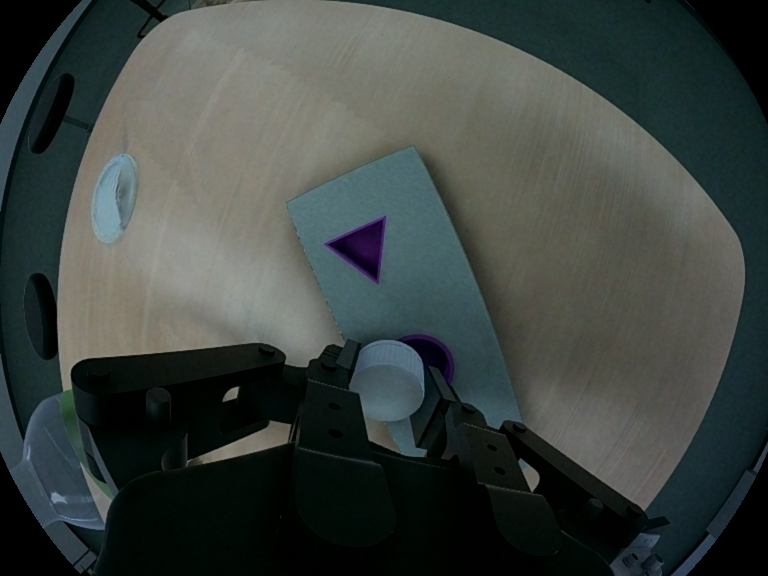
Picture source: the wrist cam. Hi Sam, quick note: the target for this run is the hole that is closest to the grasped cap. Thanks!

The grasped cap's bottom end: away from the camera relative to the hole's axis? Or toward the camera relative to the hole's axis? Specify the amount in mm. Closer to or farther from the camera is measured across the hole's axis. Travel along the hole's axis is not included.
Toward, 5.5 mm
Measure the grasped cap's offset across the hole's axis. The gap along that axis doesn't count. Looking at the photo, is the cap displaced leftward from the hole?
Yes
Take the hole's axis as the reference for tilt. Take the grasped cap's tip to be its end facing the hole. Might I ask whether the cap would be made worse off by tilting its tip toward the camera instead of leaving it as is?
Yes
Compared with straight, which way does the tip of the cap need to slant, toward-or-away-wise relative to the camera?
Away from the camera
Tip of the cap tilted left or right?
Right
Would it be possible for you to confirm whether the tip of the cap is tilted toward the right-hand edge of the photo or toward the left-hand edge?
It is tilted toward the right-hand edge.
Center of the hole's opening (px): (416, 371)
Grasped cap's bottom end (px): (388, 369)
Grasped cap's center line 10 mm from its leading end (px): (386, 383)
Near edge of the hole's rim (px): (415, 338)
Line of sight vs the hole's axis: 22°
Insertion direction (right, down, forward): [0.05, -0.08, 1.00]
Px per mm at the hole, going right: 2.1
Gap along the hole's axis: 10.5 mm
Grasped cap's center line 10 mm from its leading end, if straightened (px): (387, 378)
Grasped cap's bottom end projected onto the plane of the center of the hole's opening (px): (389, 361)
